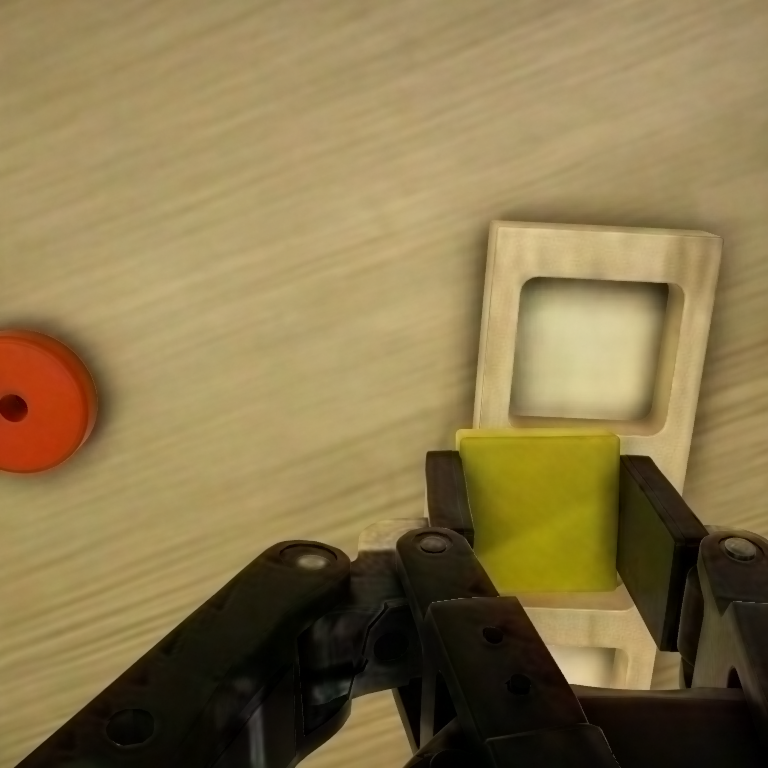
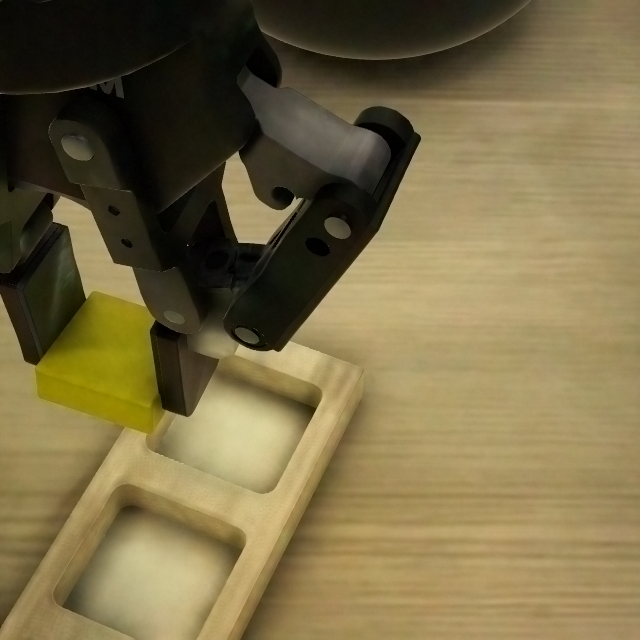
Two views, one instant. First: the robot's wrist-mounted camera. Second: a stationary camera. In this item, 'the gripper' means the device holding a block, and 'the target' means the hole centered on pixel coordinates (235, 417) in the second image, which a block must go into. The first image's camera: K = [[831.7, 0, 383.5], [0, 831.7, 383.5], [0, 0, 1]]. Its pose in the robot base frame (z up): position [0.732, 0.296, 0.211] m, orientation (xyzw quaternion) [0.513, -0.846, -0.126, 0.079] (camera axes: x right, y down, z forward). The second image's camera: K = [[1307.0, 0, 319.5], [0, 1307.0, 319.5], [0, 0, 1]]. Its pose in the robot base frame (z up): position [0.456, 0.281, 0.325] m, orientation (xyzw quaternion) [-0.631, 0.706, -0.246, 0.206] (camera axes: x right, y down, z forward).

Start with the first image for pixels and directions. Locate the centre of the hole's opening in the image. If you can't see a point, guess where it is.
(594, 359)
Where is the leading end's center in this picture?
(530, 502)
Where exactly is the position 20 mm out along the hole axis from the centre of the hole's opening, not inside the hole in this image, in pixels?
(616, 382)
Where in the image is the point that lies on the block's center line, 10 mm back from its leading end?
(539, 515)
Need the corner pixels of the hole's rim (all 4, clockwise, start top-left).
(521, 276), (687, 284), (663, 437), (506, 430)
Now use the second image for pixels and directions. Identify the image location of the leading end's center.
(121, 375)
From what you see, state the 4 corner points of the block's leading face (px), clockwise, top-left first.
(94, 318), (203, 353), (151, 437), (35, 398)
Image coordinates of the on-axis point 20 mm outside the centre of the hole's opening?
(232, 376)
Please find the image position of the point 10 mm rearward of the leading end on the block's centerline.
(120, 347)
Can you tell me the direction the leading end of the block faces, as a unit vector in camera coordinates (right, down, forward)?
[-0.09, 0.73, 0.68]
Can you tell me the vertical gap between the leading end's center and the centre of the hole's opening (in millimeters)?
37.2 mm
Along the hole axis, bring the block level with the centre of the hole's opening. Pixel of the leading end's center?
(135, 452)
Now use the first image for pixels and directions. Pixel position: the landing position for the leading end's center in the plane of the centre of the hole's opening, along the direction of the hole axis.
(504, 438)
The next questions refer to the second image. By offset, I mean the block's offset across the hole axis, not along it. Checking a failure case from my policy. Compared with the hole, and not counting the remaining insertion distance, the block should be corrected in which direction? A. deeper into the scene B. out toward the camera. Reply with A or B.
A
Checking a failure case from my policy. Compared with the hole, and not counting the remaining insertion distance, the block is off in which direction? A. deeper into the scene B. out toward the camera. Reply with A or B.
B
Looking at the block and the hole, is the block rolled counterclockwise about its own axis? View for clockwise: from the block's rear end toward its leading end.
Yes
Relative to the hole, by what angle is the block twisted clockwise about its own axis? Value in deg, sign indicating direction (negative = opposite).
-3.5
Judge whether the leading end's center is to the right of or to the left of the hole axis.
Left
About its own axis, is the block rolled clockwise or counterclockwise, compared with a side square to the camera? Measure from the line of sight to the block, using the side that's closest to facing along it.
Clockwise
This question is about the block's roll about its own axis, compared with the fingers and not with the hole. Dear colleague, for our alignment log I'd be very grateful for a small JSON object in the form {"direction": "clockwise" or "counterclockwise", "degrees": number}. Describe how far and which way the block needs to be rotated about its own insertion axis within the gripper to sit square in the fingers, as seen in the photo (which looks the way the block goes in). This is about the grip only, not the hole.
{"direction": "clockwise", "degrees": 1.6}
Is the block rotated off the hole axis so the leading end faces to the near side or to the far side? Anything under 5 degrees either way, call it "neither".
Near side
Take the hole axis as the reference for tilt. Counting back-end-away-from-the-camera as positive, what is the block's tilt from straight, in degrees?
8.7 degrees
